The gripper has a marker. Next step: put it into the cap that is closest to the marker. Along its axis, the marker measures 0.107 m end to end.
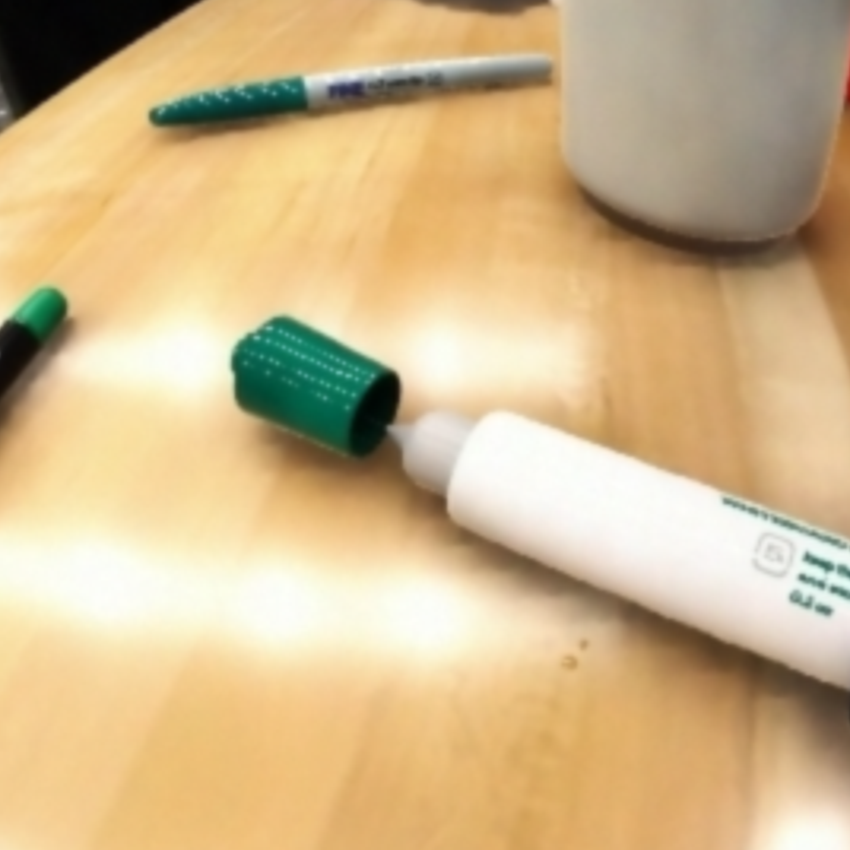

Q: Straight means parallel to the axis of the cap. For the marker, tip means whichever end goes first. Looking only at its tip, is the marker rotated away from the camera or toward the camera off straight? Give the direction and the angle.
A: Away from the camera, 1.8°
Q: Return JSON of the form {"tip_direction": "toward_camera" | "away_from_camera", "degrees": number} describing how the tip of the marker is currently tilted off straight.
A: {"tip_direction": "away_from_camera", "degrees": 1.8}
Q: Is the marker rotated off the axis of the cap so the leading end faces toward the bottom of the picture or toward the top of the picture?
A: down
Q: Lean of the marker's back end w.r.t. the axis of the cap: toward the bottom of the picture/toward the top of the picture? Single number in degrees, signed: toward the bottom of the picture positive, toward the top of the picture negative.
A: -2.2
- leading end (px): [387, 428]
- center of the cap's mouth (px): [375, 415]
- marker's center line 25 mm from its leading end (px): [534, 489]
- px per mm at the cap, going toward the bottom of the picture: 6.5
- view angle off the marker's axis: 64.9°
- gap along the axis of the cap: 0.0021 m
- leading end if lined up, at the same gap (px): [387, 420]
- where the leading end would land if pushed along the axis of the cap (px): [376, 423]
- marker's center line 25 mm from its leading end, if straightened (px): [532, 496]
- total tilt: 2.8°
